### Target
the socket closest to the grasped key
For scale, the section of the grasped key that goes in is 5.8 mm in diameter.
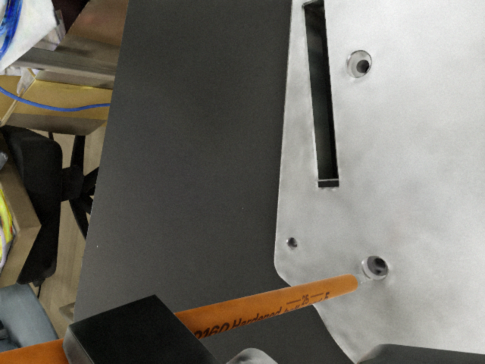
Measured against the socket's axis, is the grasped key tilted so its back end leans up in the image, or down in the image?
Up
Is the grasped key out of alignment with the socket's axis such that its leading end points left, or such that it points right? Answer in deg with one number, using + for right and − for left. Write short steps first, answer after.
Leading end at (361, 279)
50 mm back along its center line: (296, 297)
If it were straight, that would be at (312, 324)
The difference has a component of 17.9 px left
At about 2.72 px/mm, that's 17.9 / 2.72 = 6.6 mm
Its back end leans asin(6.6 / 50) = 8° that way, so its leading end points right
Answer: 8
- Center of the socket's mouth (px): (374, 268)
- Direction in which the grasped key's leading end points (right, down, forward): [0.69, 0.07, 0.72]
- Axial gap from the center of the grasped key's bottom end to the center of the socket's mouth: 19.1 mm
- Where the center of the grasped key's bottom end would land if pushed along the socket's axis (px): (374, 267)
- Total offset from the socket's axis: 0.2 mm
